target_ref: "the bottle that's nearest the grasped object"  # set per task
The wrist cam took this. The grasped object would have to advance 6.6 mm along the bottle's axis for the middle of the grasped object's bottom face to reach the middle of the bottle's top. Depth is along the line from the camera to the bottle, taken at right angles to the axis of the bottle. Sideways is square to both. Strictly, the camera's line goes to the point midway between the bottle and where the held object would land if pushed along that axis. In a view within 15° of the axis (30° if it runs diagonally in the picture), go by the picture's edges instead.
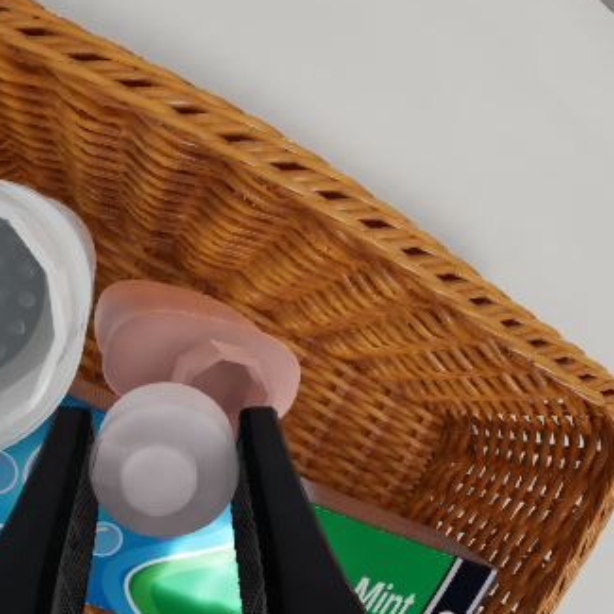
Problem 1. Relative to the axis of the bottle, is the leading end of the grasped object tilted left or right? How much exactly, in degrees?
7.2° right
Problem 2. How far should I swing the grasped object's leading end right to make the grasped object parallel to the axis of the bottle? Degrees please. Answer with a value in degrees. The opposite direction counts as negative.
-7.2
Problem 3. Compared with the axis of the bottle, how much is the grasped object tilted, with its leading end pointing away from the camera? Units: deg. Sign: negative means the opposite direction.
4.3
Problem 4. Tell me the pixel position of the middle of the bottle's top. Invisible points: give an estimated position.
(227, 401)
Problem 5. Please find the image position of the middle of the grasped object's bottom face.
(166, 445)
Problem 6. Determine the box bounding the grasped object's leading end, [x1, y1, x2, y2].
[99, 380, 233, 505]
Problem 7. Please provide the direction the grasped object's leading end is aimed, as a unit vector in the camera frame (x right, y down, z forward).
[0.03, -0.05, 1.00]
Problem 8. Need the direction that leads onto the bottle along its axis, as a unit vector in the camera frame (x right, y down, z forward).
[-0.11, -0.06, 0.99]
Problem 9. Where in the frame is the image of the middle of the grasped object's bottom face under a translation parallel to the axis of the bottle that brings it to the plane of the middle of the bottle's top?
(162, 434)
